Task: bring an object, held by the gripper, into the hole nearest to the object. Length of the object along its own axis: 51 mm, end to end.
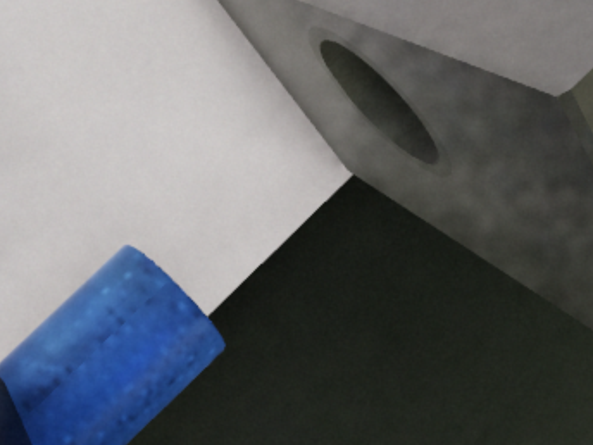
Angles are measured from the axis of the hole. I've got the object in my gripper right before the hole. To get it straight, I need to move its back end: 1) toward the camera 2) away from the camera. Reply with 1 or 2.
2
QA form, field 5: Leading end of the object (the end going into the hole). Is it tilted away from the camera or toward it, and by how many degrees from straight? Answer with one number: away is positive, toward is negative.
11°
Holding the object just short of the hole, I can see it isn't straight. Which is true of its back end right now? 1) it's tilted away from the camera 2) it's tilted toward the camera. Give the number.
2
